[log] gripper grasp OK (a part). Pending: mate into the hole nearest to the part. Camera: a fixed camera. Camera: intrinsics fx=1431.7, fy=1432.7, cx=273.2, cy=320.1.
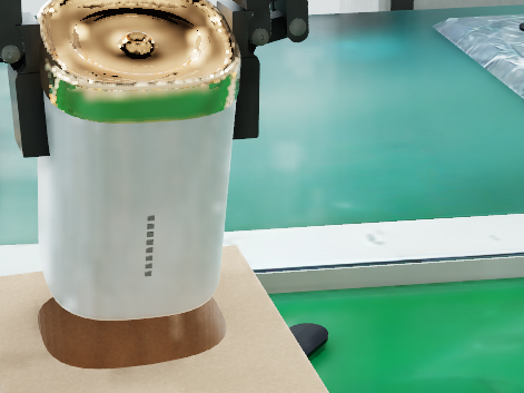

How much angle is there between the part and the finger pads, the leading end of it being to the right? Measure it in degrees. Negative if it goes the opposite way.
-1

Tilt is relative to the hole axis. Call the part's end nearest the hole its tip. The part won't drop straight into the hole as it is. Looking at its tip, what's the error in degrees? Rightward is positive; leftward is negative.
-5°

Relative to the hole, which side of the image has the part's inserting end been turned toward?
Left

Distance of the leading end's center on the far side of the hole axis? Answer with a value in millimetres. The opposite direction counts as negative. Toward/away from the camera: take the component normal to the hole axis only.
5

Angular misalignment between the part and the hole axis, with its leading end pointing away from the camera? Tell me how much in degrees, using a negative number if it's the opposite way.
13

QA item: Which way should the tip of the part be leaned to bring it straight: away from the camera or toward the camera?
The tip should be leaned 13° toward the camera.
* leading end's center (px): (128, 265)
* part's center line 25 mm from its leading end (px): (131, 194)
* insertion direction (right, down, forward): [0.01, 0.88, 0.47]
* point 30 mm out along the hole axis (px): (124, 224)
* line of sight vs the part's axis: 51°
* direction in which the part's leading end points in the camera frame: [-0.10, 0.76, 0.65]
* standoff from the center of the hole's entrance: 15 mm
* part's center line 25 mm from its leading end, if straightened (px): (123, 184)
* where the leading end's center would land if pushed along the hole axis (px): (131, 312)
